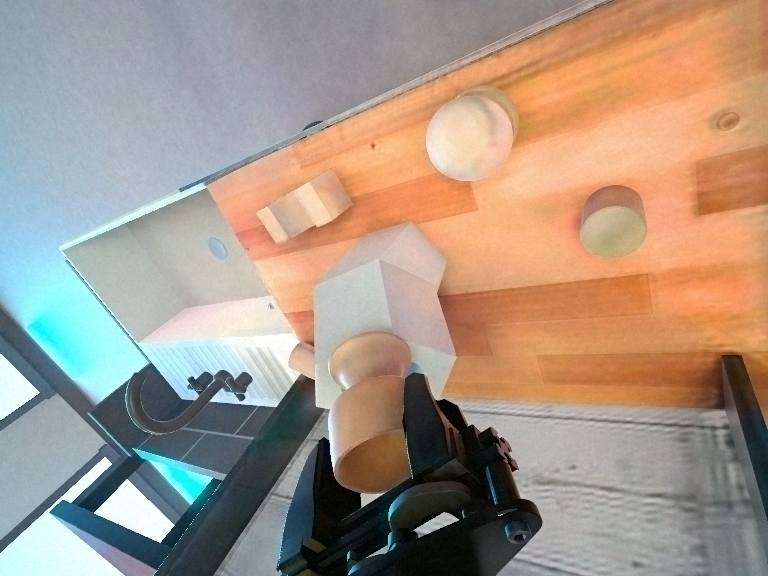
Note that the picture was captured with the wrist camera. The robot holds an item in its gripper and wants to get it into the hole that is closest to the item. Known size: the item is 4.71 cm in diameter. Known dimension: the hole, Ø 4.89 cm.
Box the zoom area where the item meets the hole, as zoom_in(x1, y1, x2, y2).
zoom_in(140, 180, 480, 520)
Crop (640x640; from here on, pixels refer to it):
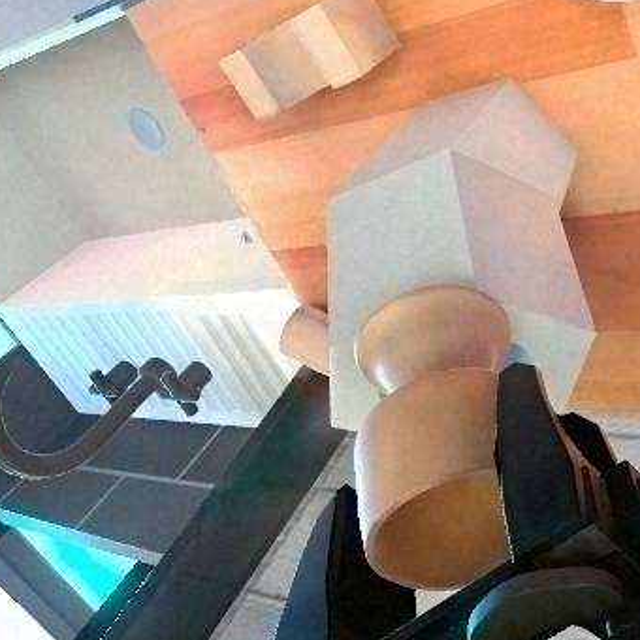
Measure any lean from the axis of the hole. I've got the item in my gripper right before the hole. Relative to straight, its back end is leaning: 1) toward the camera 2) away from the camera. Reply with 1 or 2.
1
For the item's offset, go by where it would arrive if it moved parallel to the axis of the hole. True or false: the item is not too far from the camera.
True
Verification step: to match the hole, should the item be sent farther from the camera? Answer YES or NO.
YES
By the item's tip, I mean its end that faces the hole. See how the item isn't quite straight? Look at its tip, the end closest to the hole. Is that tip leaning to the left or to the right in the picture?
Left
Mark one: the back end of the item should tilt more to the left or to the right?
left
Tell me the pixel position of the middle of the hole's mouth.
[458, 383]
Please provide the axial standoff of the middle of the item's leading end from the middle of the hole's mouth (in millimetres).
3.9 mm
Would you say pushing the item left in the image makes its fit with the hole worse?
Yes
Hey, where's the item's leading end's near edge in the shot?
[423, 284]
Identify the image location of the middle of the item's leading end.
[433, 342]
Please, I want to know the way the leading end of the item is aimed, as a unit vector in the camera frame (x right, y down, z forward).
[-0.18, -0.58, 0.79]
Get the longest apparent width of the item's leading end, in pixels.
158 px
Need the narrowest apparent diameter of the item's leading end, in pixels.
109 px
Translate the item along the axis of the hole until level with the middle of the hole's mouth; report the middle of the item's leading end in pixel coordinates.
[432, 330]
